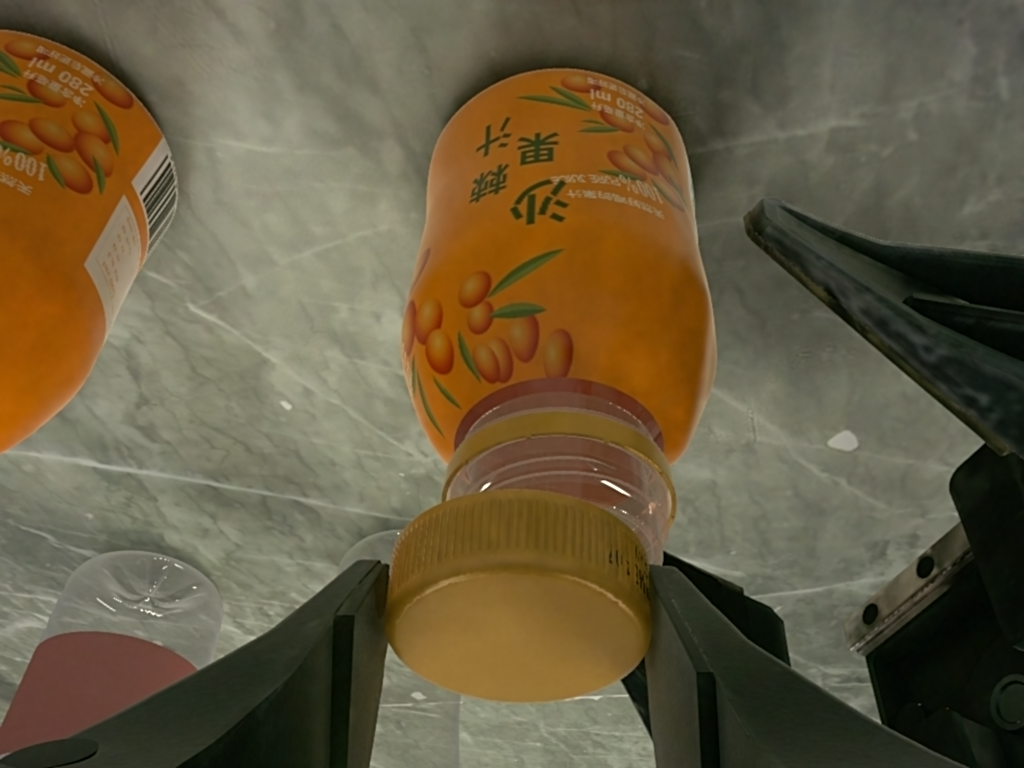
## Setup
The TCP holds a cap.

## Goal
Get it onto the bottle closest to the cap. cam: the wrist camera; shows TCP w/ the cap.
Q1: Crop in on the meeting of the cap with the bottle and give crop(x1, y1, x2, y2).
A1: crop(270, 278, 760, 768)
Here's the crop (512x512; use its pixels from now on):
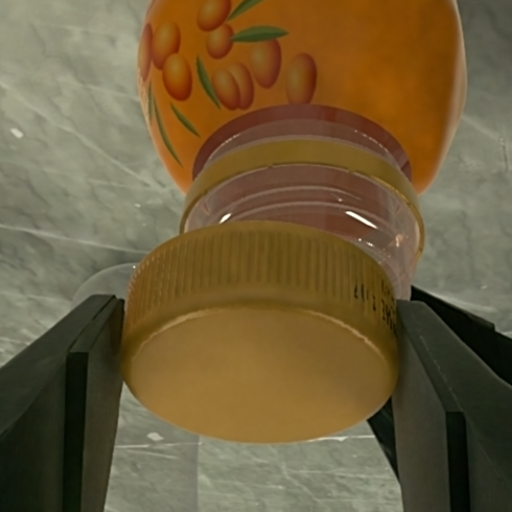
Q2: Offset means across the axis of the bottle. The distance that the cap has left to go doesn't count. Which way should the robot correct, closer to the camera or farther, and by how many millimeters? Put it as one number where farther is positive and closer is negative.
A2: +4.1 mm
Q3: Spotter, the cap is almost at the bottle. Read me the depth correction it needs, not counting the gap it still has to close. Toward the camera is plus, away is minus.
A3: -4.1 mm
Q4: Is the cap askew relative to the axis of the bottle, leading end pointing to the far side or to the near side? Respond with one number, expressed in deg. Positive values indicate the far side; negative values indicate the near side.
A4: +1.0
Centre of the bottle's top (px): (301, 296)
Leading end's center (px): (261, 305)
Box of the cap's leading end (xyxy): [127, 219, 395, 375]
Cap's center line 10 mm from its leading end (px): (258, 363)
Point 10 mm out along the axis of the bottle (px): (301, 352)
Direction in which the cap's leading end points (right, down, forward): [0.04, -0.69, 0.72]
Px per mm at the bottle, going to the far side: 3.6
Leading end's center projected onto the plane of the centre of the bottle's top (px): (261, 280)
